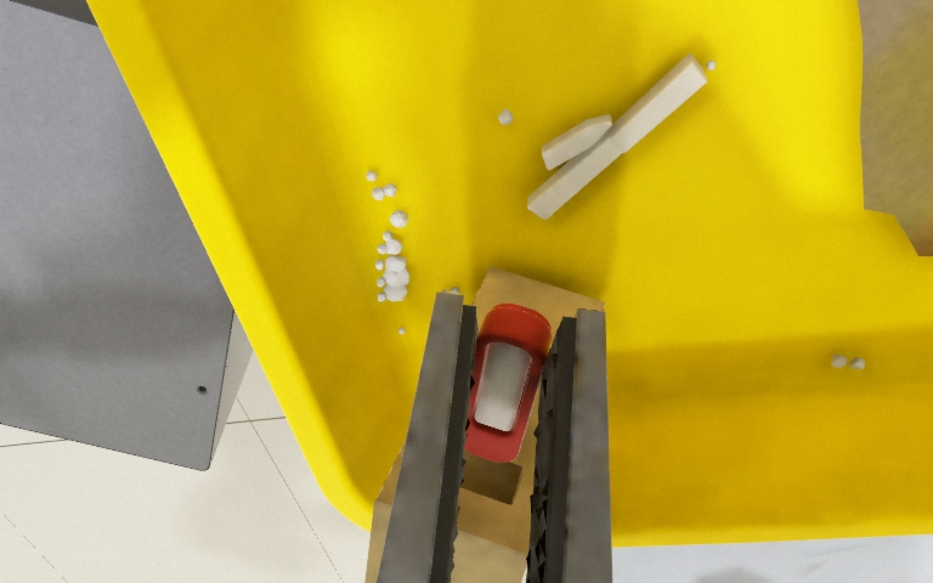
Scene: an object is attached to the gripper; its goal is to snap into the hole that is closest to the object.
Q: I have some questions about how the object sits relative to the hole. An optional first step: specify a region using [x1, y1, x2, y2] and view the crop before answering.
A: [280, 180, 640, 540]
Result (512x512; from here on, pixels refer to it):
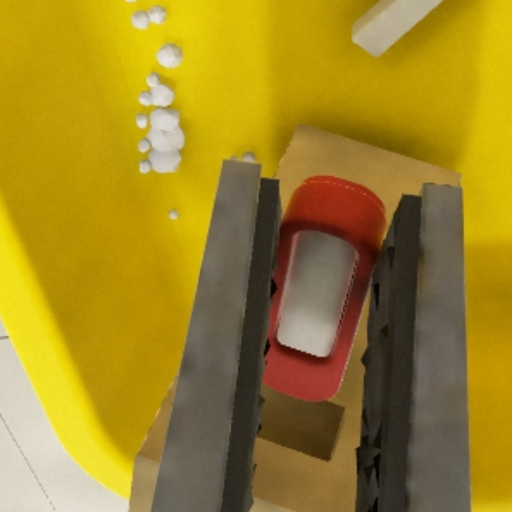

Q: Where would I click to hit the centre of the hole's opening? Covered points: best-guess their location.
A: (290, 417)

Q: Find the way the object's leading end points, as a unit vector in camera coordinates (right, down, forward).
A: [-0.10, 0.64, 0.76]

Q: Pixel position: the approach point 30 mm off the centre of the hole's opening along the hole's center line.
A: (326, 275)

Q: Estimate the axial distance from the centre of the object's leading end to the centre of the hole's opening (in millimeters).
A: 11.8 mm

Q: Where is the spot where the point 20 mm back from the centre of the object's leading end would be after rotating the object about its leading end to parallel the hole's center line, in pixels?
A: (322, 274)

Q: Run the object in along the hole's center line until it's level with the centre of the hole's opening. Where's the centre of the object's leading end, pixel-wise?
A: (284, 426)

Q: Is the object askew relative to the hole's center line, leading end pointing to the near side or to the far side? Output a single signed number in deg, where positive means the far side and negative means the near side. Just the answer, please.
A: +9

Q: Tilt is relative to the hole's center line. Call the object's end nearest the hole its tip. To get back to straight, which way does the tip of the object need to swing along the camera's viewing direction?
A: Toward the camera

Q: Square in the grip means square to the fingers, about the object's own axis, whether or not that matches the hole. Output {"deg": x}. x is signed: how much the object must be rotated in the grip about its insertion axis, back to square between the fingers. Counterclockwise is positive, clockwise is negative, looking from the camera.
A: {"deg": 12}

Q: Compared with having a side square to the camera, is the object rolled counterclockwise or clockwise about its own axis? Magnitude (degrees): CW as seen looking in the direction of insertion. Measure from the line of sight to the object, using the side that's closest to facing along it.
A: Clockwise, 4 degrees

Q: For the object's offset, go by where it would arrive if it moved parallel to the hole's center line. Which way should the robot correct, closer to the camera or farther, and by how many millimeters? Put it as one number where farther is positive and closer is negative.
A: +1.8 mm

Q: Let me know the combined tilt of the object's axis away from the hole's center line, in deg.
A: 9 degrees
